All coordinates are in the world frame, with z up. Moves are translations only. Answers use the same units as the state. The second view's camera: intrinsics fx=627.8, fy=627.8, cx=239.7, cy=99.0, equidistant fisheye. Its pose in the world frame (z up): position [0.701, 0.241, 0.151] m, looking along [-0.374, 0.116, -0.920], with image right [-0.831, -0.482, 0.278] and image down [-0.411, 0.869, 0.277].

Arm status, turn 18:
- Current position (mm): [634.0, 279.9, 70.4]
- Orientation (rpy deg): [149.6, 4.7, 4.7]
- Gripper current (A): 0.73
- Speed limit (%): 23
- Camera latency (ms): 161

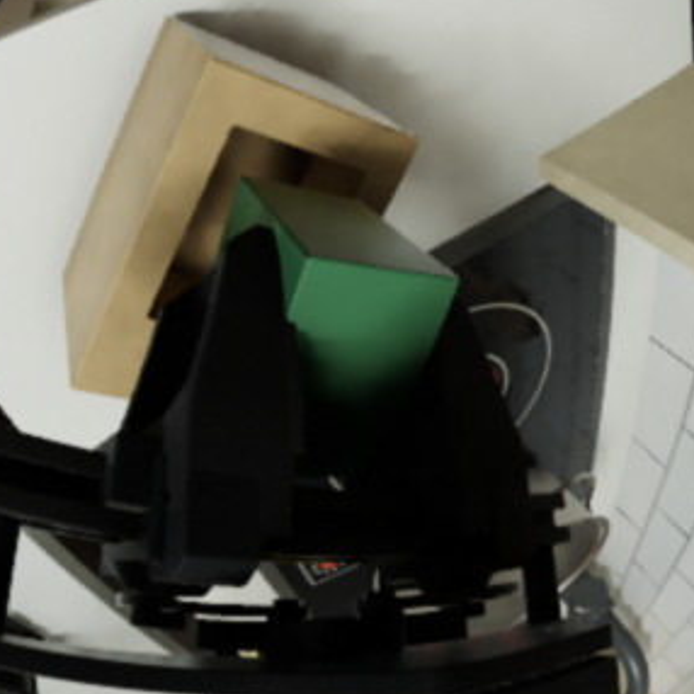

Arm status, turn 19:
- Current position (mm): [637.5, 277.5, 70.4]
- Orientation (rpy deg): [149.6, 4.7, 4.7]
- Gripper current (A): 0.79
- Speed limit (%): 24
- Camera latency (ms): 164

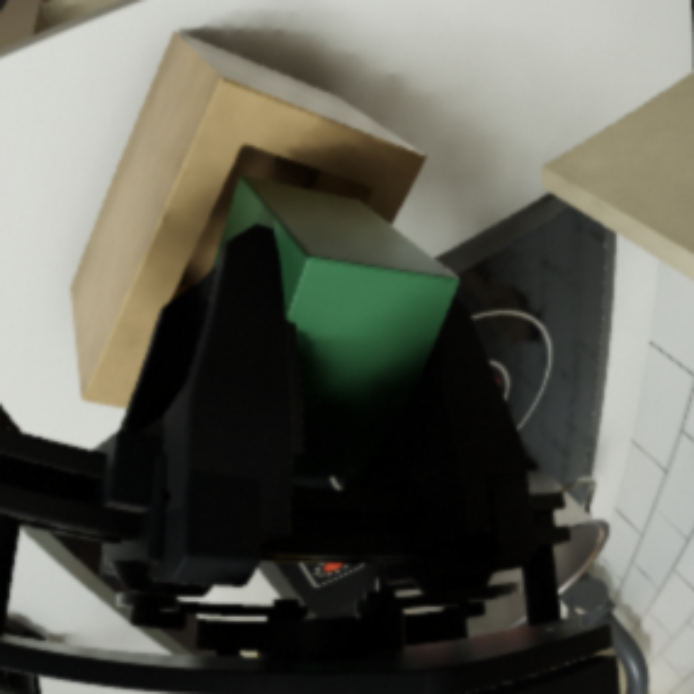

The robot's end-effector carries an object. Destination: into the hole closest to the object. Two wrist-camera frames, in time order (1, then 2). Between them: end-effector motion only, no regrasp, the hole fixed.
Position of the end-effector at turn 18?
[634.0, 279.9, 70.4]
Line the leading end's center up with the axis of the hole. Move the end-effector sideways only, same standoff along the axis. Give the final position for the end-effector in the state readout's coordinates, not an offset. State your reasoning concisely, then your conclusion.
Now at [637.5, 277.5, 70.4]
Move by [0.2, -0.6, 0.0]
x: 637.5 + 0.2 = 637.7
y: 277.5 - 0.6 = 276.9
z: 70.4 + 0.0 = 70.4
=> [637.7, 276.9, 70.4]
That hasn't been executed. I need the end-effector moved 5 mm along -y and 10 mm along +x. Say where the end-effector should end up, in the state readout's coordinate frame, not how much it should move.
[647.5, 272.5, 70.4]
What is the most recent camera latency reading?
164 ms
